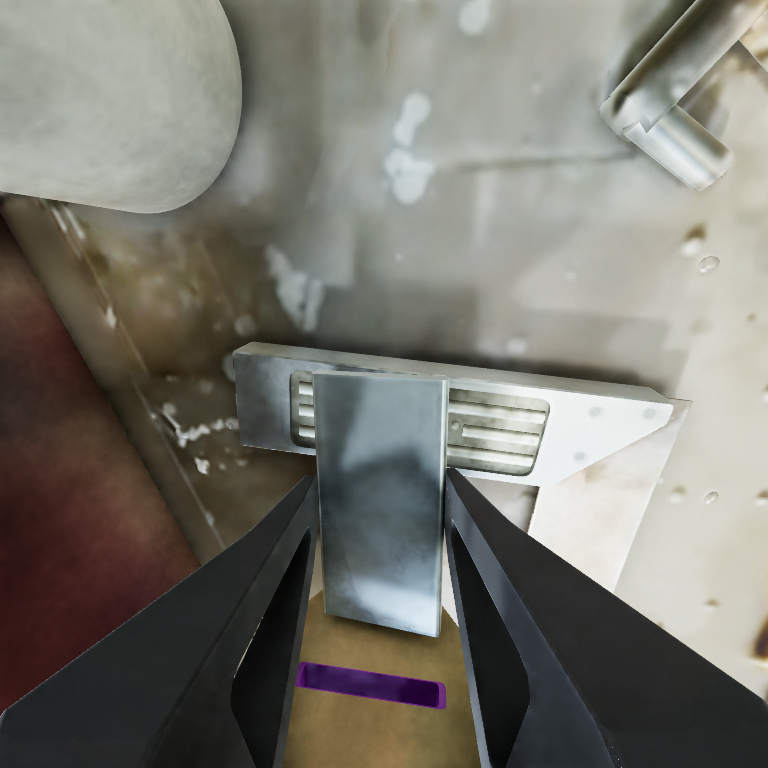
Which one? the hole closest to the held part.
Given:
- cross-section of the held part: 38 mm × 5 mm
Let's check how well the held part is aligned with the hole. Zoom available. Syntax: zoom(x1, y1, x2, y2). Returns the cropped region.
zoom(170, 240, 640, 710)
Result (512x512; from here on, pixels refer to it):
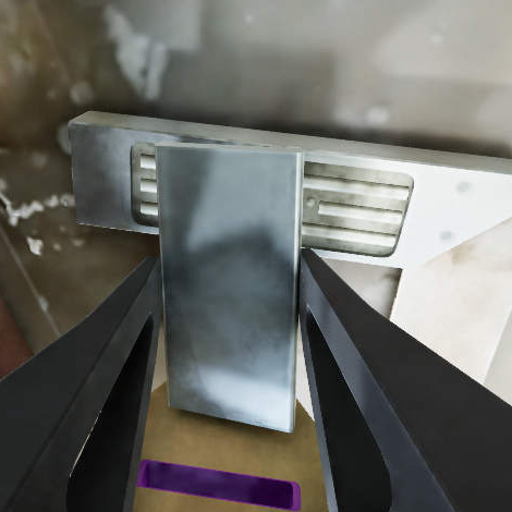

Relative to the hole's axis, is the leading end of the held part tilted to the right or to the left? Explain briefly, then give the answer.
Leading end at [229, 412]
50 mm back along its center line: [228, 257]
If it were straight, that would be at [239, 265]
The difference has a component of 12.1 px to the left
At about 3.83 px/mm, that's 12.1 / 3.83 = 3.2 mm
Its tail end leans asin(3.2 / 50) = 4° that way, so its leading end points to the right
So: right

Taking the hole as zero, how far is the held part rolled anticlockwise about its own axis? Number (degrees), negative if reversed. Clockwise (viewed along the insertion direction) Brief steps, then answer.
Across its leading end, its midline runs from [169, 399] to [294, 426]
Matched to the hole, that would run from [166, 407] to [295, 417]
So it's rolled about 8° clockwise
So: -8

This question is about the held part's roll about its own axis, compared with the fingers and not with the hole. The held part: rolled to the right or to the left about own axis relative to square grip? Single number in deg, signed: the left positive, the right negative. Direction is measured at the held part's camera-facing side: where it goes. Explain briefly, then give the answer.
Across its leading end, its midline runs from [169, 399] to [294, 426]
Square in the fingers, that would run from [165, 412] to [294, 411]
So it's rolled about 15° to the left
So: +15

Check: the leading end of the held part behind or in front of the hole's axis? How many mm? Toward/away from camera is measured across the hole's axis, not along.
behind, 16.8 mm

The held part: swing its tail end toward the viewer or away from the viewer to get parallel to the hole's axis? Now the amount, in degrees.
toward, 5°
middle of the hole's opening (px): [217, 484]
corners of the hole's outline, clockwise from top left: [147, 460], [292, 482], [293, 509], [139, 485]
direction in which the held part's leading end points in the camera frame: [0.01, 0.97, 0.23]
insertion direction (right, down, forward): [-0.05, 0.95, 0.32]
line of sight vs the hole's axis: 33°
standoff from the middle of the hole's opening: 5.0 mm
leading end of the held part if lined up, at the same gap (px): [218, 470]
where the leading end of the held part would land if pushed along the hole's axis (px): [229, 425]
